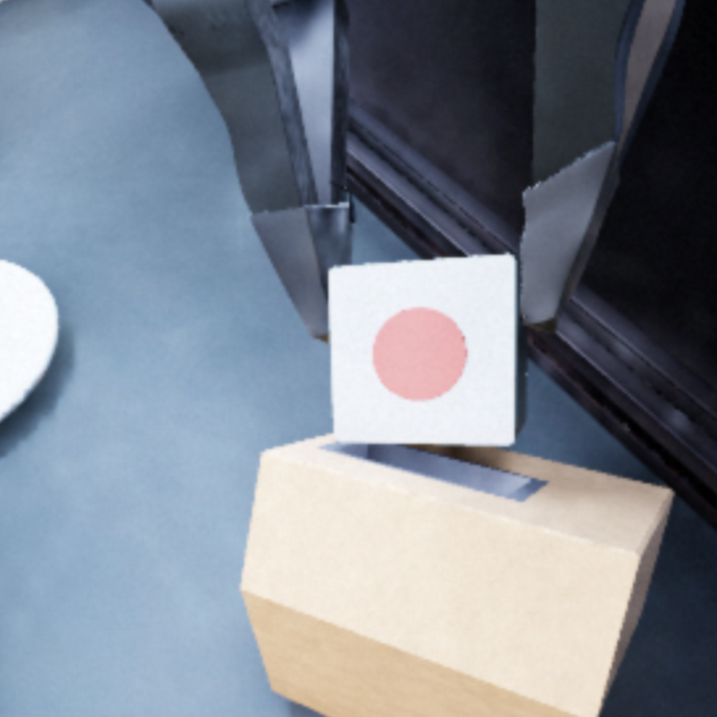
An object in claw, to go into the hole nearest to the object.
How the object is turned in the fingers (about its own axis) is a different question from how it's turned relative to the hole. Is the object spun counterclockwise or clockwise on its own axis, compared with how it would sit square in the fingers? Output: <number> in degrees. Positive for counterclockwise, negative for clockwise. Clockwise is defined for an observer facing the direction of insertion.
5

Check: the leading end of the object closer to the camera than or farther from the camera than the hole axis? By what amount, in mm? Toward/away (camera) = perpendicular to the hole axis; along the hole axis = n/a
Unclear from this view: somewhere between 4.0 mm closer and 8.0 mm farther. I'd look again from closer, or from another side.

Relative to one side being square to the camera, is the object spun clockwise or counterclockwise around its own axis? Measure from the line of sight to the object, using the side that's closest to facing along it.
clockwise

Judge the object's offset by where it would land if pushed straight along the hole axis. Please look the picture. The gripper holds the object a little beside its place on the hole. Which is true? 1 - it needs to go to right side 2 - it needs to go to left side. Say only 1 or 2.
1

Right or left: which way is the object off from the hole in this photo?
It's off to the left.

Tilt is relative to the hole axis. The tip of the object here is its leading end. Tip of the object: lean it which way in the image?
Left

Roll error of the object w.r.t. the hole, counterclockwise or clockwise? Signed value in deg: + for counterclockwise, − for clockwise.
7

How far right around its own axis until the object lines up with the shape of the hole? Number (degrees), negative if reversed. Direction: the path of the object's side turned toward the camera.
-7
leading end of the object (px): (430, 434)
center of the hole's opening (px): (432, 464)
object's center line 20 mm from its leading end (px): (428, 338)
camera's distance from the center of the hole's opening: 18.9 cm
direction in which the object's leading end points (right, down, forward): [0.07, 0.98, 0.19]
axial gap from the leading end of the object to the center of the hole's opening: 6.3 mm
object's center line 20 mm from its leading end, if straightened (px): (449, 339)
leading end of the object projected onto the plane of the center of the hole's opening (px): (424, 463)
